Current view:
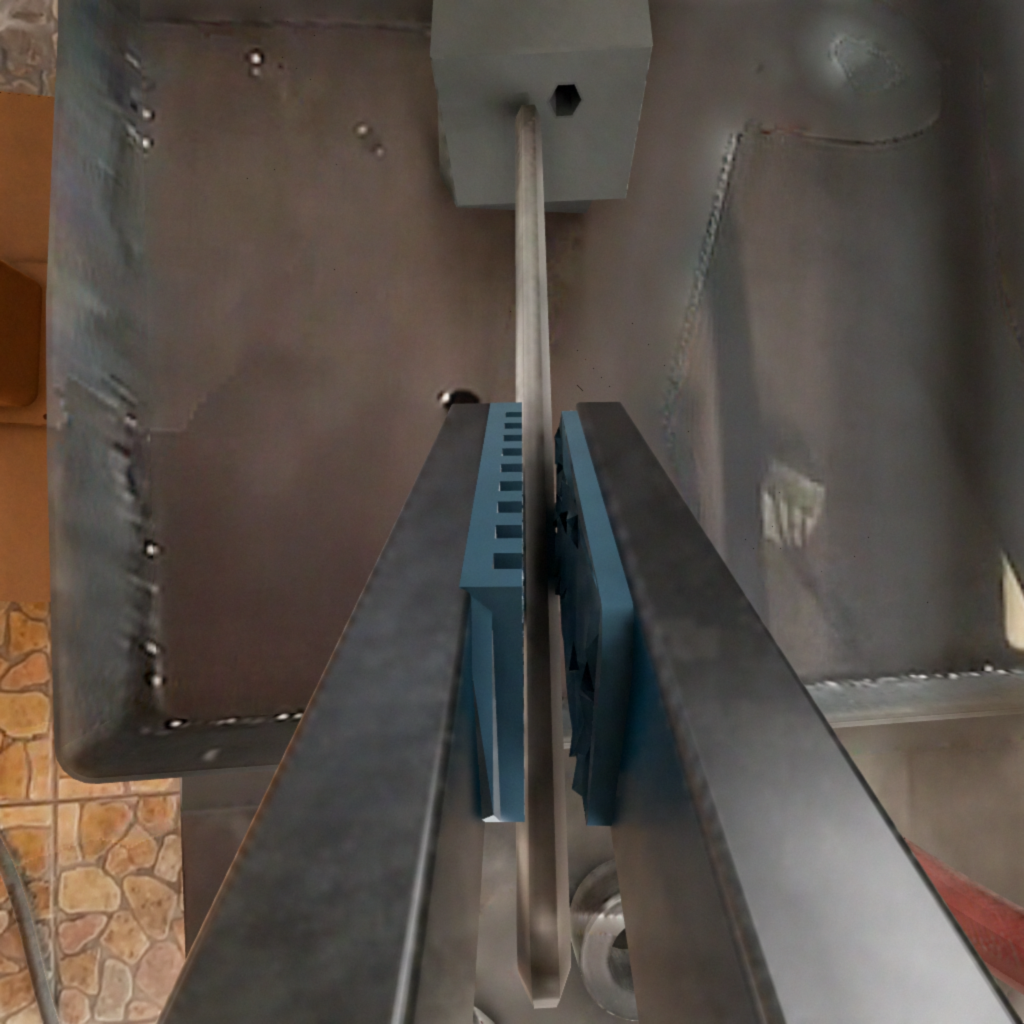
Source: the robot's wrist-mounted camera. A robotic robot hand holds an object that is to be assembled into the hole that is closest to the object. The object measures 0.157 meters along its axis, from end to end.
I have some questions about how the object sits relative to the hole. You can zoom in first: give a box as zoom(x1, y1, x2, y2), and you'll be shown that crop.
zoom(430, 80, 610, 260)
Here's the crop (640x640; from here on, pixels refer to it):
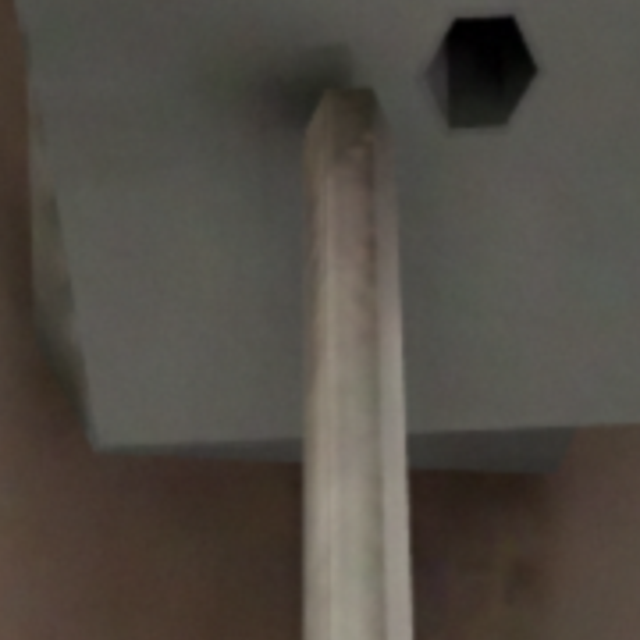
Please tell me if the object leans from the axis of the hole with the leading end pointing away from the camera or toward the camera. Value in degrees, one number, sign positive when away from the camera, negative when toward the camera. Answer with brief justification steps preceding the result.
Leading end at [348, 134]
30 mm back along its center line: [354, 449]
If it were straight, that would be at [354, 522]
The difference has a component of 67.6 px toward the camera
At about 14.39 px/mm, that's 67.6 / 14.39 = 4.7 mm
Its rear end leans asin(4.7 / 30) = 9° that way, so its leading end points away from the camera
Answer: 9
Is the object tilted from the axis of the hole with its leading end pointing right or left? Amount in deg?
Left, 1 degree
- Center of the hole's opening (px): [480, 73]
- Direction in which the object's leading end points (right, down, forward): [0.00, -0.90, 0.45]
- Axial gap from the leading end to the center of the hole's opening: 4.1 mm
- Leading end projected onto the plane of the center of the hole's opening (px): [348, 86]
